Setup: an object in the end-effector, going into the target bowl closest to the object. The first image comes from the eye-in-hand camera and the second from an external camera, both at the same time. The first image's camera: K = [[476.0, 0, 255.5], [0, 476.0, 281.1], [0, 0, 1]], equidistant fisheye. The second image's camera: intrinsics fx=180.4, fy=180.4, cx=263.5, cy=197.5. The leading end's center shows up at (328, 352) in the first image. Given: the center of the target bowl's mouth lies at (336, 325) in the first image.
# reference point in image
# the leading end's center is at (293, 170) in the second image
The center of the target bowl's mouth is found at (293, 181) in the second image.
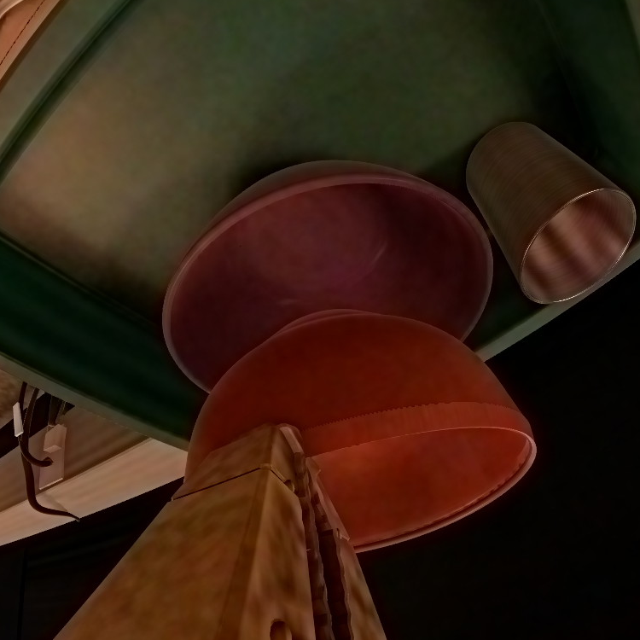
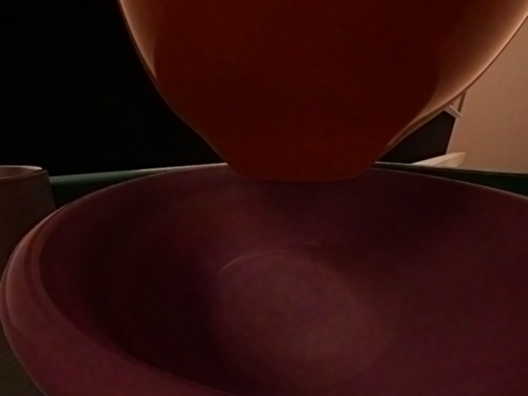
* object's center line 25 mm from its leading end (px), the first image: (339, 396)
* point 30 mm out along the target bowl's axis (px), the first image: (350, 378)
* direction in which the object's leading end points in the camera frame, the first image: [-0.10, -0.69, 0.72]
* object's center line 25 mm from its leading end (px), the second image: (295, 121)
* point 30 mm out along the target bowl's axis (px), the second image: (297, 109)
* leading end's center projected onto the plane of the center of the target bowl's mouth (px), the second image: (293, 174)
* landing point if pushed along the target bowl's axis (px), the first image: (327, 349)
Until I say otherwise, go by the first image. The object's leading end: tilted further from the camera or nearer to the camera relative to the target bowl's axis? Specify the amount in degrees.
1 deg nearer
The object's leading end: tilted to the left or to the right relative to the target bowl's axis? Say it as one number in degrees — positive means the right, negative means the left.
0
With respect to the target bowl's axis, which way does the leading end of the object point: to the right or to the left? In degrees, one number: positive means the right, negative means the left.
0
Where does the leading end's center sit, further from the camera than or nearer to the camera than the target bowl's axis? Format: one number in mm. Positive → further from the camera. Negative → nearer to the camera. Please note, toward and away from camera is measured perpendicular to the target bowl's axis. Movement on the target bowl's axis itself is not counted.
16.2
